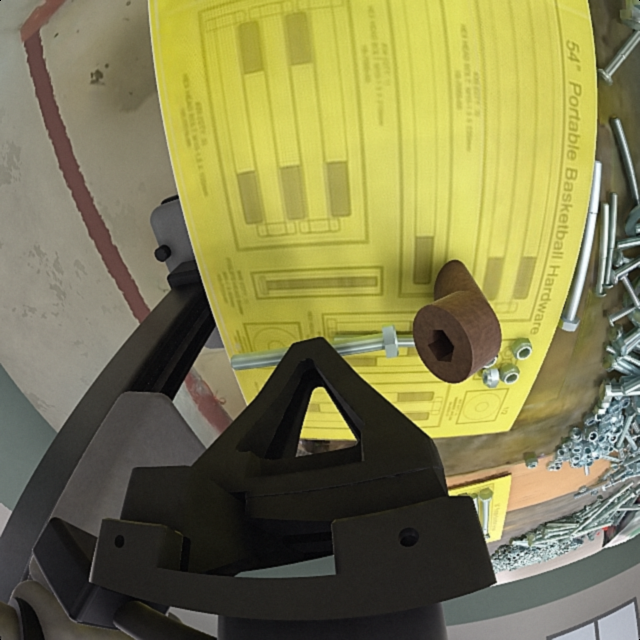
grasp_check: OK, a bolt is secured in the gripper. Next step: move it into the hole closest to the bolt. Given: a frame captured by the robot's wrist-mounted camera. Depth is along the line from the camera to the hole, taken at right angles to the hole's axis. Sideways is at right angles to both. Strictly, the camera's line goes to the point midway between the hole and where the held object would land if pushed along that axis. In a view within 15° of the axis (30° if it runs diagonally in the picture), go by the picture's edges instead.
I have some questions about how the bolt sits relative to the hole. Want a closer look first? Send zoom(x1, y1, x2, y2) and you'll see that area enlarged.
zoom(310, 250, 490, 430)
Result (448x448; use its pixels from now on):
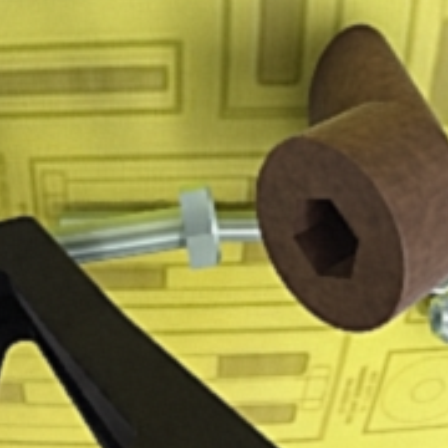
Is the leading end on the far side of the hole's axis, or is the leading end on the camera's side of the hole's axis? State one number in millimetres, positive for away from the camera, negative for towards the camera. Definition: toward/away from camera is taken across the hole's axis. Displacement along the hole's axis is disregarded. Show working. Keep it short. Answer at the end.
Leading end at [215, 222], hole at [324, 238]
Gap along the axis ≈ 13.1 mm
Pushed straight in, it lands at [272, 194]
Its miss has a component of 26.3 px away from the camera
Scale that way ≈ 3.53 px/mm
Offset = 26.3 / 3.53 = 7.5 mm
Answer: 7.5
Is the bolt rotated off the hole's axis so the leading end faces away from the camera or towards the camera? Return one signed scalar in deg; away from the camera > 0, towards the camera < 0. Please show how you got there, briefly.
If it were straight, the bolt would be seen about 58° from end-on
It's seen about 89° from end-on
Its rear end leans 89 - 58 = 31° away from the camera, so its leading end points towards the camera
Answer: -31
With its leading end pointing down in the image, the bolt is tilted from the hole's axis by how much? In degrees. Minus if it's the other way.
18
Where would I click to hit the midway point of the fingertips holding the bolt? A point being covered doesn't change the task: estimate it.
[2, 245]
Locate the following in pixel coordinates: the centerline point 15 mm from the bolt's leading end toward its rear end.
[127, 235]
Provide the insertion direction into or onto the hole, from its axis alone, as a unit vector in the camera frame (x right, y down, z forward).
[0.87, -0.34, 0.35]
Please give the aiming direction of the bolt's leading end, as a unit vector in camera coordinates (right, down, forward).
[0.96, -0.16, -0.21]
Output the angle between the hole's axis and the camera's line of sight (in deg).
52
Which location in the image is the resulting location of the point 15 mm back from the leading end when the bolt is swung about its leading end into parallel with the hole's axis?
[143, 256]
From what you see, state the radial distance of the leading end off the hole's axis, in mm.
13.2
